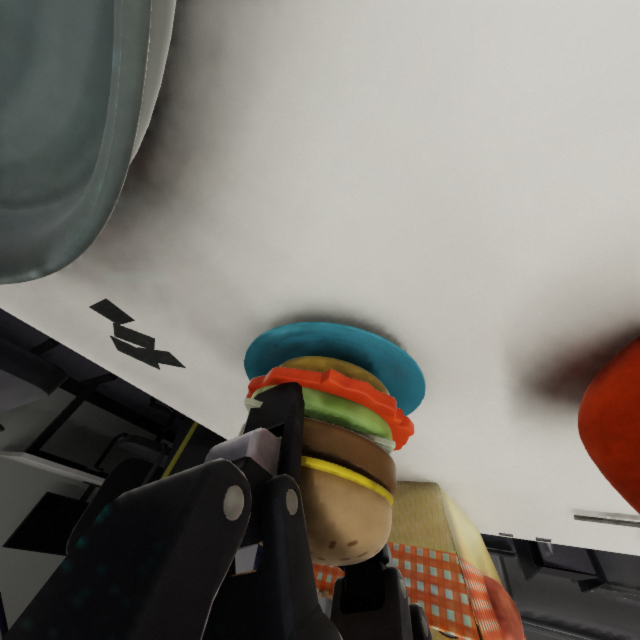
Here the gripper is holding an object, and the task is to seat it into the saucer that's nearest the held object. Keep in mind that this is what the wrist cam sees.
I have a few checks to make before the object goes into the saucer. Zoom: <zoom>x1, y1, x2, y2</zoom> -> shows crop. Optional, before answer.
<zoom>170, 240, 530, 600</zoom>
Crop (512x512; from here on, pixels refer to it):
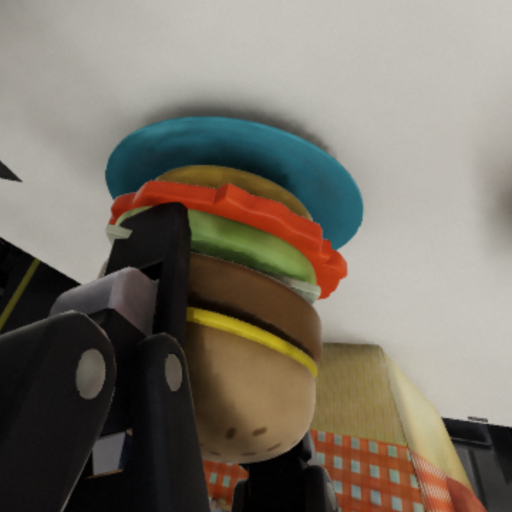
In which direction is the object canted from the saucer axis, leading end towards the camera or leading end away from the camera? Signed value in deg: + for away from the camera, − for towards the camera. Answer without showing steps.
-1
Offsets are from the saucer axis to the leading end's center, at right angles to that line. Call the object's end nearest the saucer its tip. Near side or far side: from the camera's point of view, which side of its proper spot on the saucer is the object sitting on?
Near side
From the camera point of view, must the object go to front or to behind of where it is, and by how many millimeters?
To behind, 5 mm
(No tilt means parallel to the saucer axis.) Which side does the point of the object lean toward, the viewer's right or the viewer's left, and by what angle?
The viewer's right, 2°
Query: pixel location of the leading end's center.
(228, 211)
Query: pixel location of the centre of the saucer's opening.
(228, 210)
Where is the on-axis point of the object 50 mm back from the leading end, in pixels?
(194, 374)
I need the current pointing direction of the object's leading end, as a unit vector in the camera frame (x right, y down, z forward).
[0.21, -0.70, 0.69]
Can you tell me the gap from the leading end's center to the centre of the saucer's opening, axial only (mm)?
3 mm
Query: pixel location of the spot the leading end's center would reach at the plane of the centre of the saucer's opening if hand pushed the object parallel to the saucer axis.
(229, 203)
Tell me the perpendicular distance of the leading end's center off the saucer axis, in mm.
5 mm
